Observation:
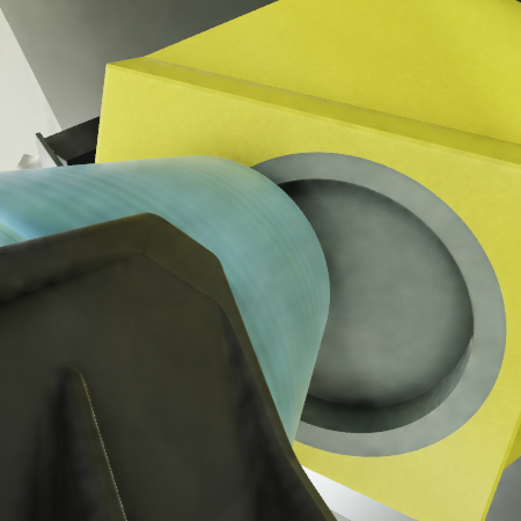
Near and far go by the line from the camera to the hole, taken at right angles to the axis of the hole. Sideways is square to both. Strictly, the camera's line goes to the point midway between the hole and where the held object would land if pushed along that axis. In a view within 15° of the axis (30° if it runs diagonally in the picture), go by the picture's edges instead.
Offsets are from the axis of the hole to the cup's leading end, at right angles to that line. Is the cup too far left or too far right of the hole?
left

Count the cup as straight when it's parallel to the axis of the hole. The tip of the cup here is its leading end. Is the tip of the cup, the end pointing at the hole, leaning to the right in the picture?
Yes

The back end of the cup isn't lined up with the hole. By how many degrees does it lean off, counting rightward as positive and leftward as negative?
-2°

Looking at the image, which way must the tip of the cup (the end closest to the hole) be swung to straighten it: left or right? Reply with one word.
left
